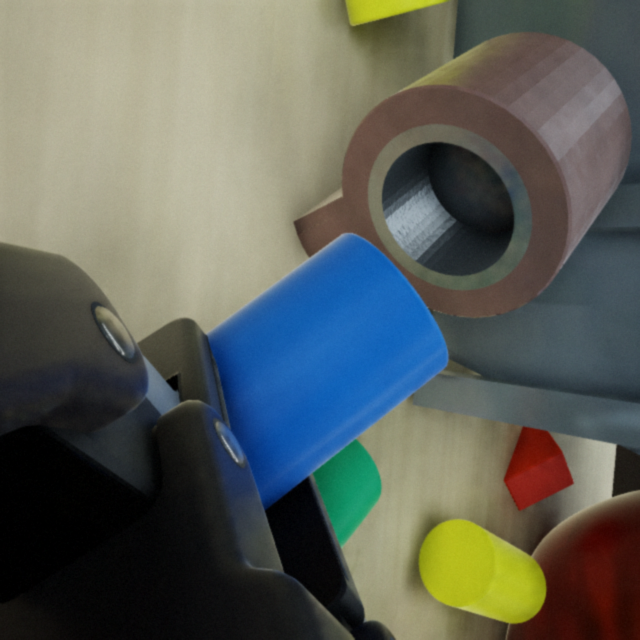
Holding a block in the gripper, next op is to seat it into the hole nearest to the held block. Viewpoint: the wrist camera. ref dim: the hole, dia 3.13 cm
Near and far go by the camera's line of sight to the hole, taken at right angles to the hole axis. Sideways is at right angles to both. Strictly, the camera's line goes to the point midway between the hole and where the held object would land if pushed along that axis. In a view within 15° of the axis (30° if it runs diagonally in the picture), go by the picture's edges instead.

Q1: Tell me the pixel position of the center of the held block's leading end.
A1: (394, 299)

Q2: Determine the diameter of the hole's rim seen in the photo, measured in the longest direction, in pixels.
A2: 143 px

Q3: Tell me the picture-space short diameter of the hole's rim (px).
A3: 121 px

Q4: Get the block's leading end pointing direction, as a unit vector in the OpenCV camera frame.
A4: [0.79, -0.59, 0.15]

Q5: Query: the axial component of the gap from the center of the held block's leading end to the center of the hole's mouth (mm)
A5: 36.3 mm

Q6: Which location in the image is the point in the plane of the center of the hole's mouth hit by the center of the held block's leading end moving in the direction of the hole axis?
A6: (477, 215)

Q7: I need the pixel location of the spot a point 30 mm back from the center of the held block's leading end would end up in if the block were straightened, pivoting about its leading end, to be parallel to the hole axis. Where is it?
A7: (294, 401)

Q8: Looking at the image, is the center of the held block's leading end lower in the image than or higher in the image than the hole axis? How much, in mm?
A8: lower, 5.5 mm

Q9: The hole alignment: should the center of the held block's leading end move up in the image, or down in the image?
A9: up

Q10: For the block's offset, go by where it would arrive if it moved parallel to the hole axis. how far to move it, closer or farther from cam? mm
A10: farther, 5.4 mm

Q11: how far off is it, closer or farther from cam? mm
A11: closer, 5.4 mm

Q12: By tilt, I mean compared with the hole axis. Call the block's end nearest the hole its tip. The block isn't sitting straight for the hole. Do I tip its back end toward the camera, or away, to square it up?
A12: Toward

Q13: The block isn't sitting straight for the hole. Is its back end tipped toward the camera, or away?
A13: Away
